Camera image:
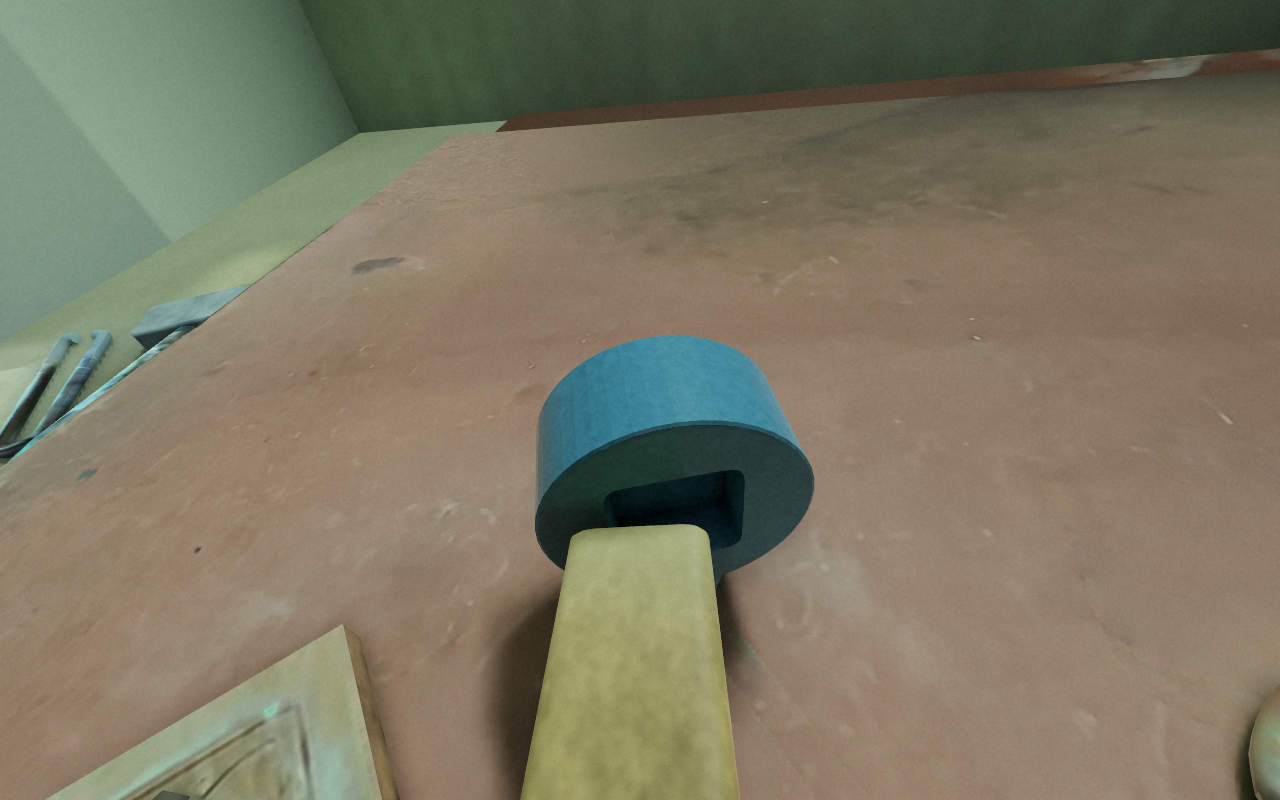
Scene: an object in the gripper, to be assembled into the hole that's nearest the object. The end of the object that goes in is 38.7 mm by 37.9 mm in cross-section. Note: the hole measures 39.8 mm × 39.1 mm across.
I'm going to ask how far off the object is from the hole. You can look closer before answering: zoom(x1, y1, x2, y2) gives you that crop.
zoom(390, 360, 810, 780)
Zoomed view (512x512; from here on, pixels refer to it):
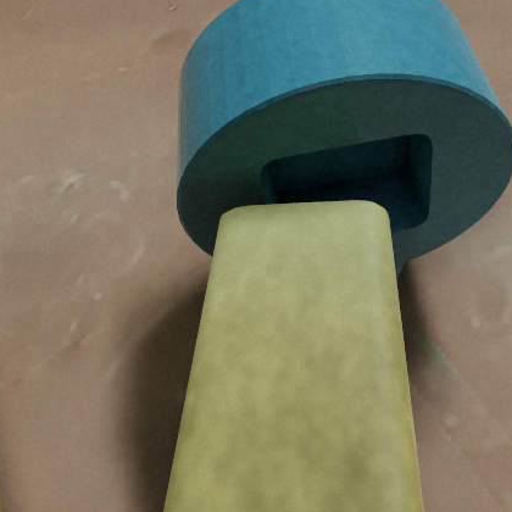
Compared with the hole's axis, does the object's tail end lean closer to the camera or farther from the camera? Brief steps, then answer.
If it were straight, the object would be seen about 61° from end-on
It's seen about 58° from end-on
Its tail end leans 61 - 58 = 3° closer to the camera, so its leading end points farther from the camera
=> Closer
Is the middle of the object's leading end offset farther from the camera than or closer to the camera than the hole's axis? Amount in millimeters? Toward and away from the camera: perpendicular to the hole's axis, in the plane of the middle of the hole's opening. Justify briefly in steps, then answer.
Leading end at (311, 245), hole at (350, 196)
Gap along the axis ≈ 7.9 mm
Pushed straight in, it lands at (306, 216)
Its miss has a component of 10.2 px farther from the camera
Scale that way ≈ 2.28 px/mm
Offset = 10.2 / 2.28 = 4.5 mm
=> 4.5 mm farther
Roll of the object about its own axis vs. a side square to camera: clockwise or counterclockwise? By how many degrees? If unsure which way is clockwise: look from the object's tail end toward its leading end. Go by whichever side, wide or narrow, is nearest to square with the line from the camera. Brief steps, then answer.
Across its leading end, its midline runs from (236, 248) to (387, 241)
Square to the camera, that would run from (235, 243) to (387, 247)
So it's rolled about 8° counterclockwise
=> 8° counterclockwise
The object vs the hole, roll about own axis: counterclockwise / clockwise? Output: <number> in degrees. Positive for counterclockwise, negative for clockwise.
1
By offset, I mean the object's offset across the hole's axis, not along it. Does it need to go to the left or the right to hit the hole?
right
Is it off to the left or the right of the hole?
left
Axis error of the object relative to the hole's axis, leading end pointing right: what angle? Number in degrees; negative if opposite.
9
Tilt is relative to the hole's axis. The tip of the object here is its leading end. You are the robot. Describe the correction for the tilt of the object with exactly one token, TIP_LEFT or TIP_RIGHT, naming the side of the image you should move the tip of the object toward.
TIP_LEFT
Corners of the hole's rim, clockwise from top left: (255, 162), (433, 129), (429, 225), (281, 253)
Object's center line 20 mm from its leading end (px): (309, 331)
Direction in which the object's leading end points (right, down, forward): [0.03, -0.65, 0.76]
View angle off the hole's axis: 58°
